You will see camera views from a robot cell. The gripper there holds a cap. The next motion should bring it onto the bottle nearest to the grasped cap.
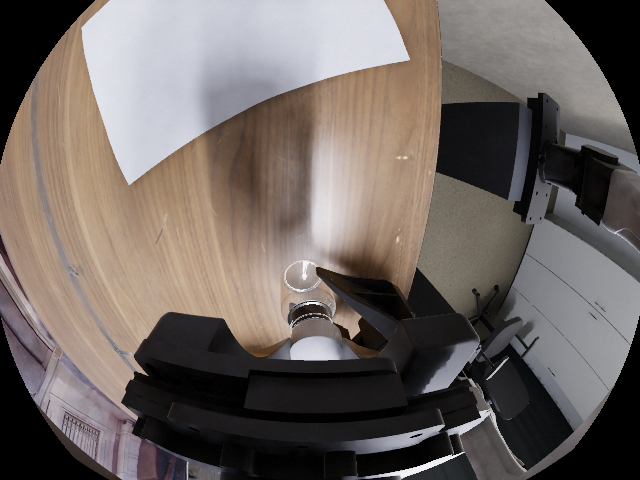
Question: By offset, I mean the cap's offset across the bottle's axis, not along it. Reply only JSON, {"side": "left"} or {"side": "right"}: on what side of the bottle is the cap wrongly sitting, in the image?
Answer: {"side": "right"}
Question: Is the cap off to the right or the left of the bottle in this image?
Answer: The right
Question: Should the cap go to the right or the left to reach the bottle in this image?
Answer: The left
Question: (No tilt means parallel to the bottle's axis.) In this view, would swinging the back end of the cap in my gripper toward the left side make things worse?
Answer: Yes
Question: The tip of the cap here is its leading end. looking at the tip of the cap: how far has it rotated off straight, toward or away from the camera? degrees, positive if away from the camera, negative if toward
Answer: +9°
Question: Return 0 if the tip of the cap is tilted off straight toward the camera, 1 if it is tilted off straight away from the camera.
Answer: 1
